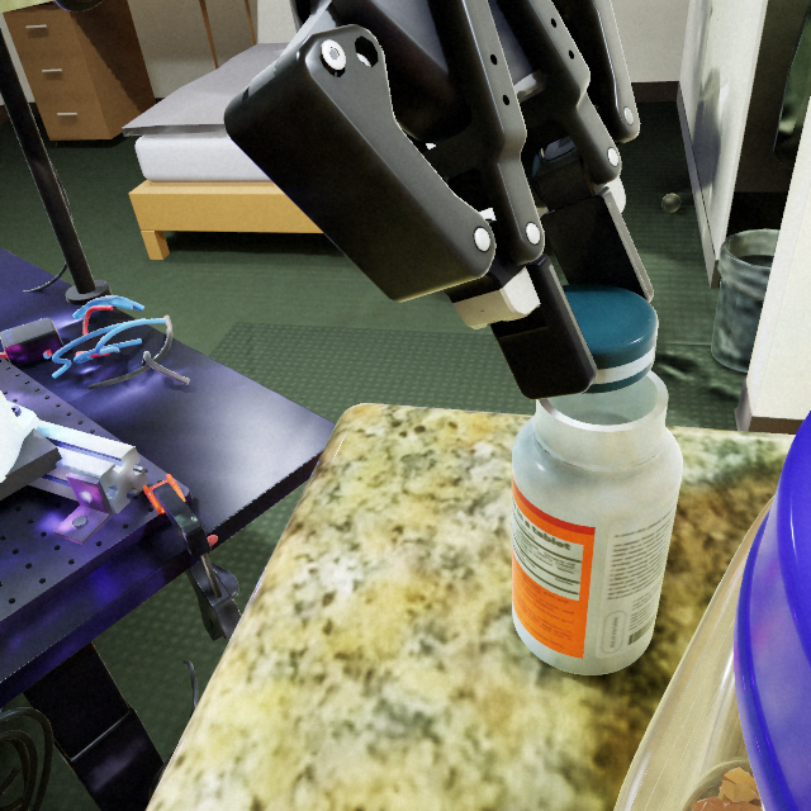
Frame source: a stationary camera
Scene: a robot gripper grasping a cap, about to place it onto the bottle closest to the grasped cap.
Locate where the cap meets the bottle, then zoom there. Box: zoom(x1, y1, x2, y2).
zoom(430, 220, 730, 520)
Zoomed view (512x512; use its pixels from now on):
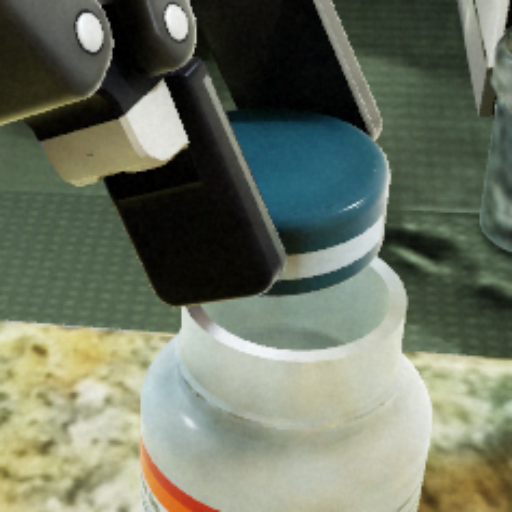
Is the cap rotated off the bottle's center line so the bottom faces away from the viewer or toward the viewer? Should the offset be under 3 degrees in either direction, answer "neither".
neither
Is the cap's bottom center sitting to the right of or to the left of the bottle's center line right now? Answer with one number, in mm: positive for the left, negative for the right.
5
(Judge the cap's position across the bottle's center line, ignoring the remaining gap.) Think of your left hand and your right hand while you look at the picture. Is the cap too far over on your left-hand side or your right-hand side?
It's too far over on the left-hand side.
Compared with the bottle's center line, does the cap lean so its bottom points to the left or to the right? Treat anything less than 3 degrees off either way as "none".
none
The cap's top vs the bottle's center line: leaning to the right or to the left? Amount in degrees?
1 degree left
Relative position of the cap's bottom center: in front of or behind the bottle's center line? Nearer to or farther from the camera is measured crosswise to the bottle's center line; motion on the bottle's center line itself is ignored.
behind
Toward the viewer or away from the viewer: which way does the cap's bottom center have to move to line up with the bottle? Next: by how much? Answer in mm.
10 mm toward
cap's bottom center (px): (263, 230)
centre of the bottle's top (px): (292, 292)
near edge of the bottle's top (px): (288, 361)
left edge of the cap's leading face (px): (149, 226)
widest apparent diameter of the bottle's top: 225 px
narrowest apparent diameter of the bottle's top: 129 px
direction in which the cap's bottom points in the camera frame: [0.10, 0.80, 0.60]
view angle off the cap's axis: 57 degrees
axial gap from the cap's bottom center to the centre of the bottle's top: 5 mm
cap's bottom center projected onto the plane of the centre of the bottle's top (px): (262, 255)
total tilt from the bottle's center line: 1 degree
